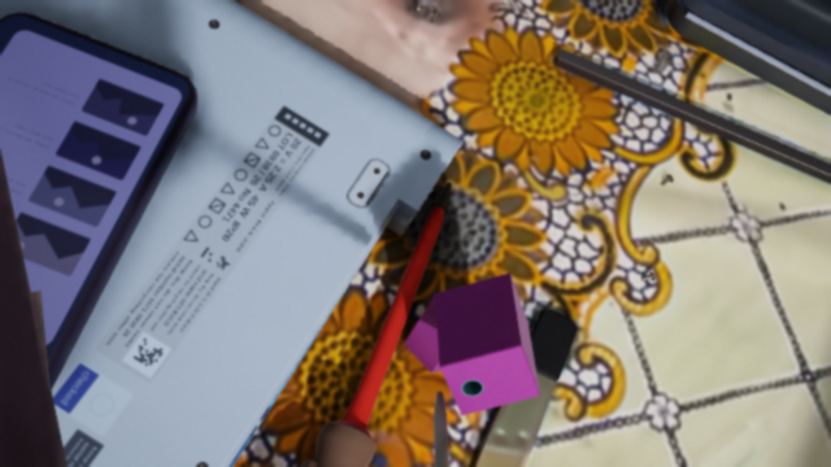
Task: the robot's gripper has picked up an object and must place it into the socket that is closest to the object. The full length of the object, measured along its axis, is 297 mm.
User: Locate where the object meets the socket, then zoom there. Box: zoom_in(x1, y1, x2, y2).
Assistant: zoom_in(370, 337, 500, 467)
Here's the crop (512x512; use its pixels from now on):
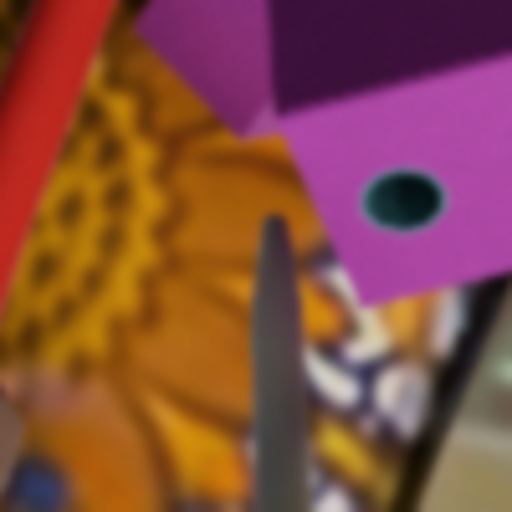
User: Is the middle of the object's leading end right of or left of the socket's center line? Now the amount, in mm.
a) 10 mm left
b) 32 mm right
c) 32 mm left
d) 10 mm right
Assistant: a
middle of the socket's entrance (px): [403, 200]
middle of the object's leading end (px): [274, 216]
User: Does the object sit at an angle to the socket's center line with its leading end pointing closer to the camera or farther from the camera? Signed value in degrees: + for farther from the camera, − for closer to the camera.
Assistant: +10
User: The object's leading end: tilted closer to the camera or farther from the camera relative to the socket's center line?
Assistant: farther
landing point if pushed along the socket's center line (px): [274, 207]
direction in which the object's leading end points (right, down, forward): [0.00, -0.42, 0.91]
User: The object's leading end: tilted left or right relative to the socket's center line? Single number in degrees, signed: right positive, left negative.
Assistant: +1
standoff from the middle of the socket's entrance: 1 mm
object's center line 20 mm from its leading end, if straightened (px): [285, 416]
